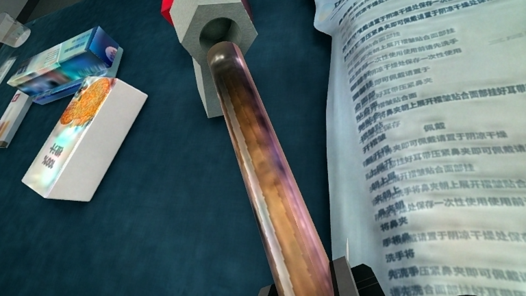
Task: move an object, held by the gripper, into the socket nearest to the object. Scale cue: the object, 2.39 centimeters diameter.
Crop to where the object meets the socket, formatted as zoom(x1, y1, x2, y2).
zoom(130, 0, 330, 200)
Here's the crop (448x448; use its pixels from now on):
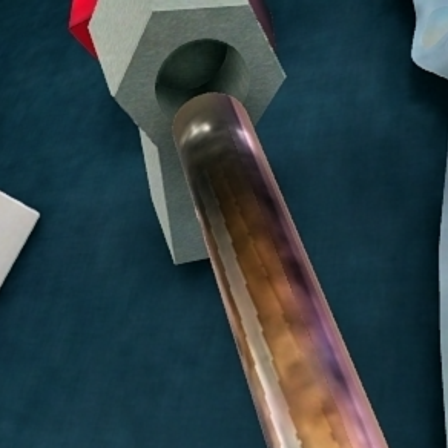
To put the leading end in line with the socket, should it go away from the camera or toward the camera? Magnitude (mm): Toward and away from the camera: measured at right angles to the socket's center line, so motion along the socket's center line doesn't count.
toward, 11.0 mm
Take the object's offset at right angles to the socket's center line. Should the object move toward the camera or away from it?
toward
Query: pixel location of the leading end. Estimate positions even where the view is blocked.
(210, 124)
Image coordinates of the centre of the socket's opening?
(203, 87)
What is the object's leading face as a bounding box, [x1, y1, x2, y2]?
[171, 90, 247, 156]
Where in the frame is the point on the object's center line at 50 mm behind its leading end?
(252, 242)
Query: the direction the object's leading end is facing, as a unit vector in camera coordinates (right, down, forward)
[-0.30, -0.81, 0.51]
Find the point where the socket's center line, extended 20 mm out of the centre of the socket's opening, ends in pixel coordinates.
(223, 127)
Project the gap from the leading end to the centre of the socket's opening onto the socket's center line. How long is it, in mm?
2.1 mm
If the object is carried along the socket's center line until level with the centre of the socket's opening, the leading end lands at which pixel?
(208, 120)
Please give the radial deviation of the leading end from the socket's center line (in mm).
11.5 mm
